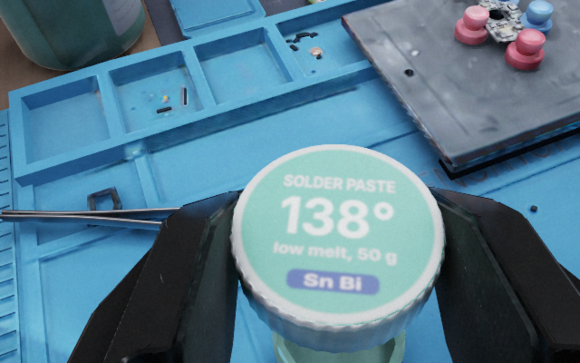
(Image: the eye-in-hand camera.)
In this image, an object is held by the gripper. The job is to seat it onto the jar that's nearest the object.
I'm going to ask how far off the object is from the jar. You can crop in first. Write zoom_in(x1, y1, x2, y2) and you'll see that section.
zoom_in(130, 23, 470, 363)
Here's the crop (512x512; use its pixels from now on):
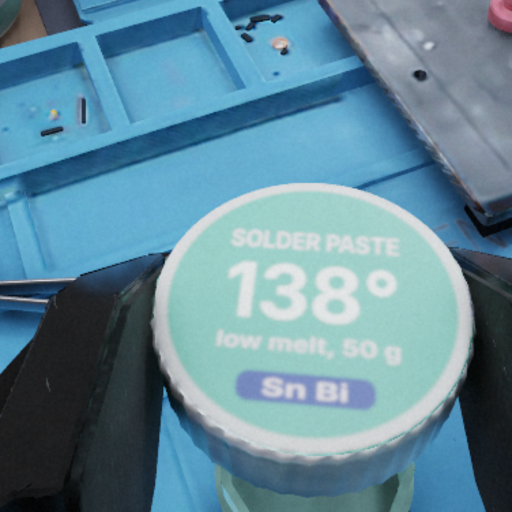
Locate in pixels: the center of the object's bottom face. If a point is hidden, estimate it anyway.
x=307, y=351
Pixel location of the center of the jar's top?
x=315, y=450
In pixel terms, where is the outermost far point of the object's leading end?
x=318, y=235
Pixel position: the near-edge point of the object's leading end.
x=294, y=498
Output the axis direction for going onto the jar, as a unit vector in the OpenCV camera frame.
[0.05, 0.58, 0.81]
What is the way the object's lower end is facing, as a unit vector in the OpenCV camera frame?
[0.04, 0.61, 0.79]
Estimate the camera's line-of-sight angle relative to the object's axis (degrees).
28.7
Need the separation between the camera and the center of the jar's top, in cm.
12.5 cm
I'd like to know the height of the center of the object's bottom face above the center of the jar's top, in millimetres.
33
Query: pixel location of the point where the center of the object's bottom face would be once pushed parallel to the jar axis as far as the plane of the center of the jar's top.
x=302, y=439
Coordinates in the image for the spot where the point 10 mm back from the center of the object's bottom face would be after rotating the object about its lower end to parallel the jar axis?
x=310, y=312
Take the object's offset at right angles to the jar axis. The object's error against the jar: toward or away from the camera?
Away
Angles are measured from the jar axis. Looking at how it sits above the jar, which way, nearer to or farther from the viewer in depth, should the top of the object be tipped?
Toward the viewer
